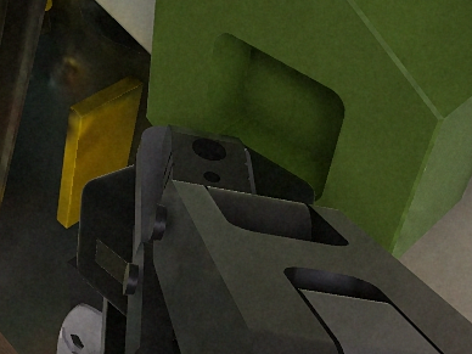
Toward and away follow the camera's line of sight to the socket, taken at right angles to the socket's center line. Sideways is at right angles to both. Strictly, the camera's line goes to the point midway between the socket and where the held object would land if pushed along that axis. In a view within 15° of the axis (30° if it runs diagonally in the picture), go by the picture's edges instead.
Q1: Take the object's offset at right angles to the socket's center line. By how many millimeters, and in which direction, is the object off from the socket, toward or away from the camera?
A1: 9 mm away from the camera
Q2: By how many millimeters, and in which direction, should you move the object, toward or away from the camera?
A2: 9 mm toward the camera
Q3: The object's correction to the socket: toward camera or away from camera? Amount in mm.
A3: Toward camera, 9 mm.
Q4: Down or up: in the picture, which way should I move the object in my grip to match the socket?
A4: up
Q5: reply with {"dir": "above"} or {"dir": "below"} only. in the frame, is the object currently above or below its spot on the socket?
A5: {"dir": "below"}
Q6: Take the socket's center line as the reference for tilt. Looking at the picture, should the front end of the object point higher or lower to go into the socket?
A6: higher
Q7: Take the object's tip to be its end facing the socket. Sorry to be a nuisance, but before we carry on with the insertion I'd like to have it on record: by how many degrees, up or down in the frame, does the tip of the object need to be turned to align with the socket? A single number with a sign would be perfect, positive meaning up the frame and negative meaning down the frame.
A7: +10°
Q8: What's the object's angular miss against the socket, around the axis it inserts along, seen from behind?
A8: 6 degrees counterclockwise
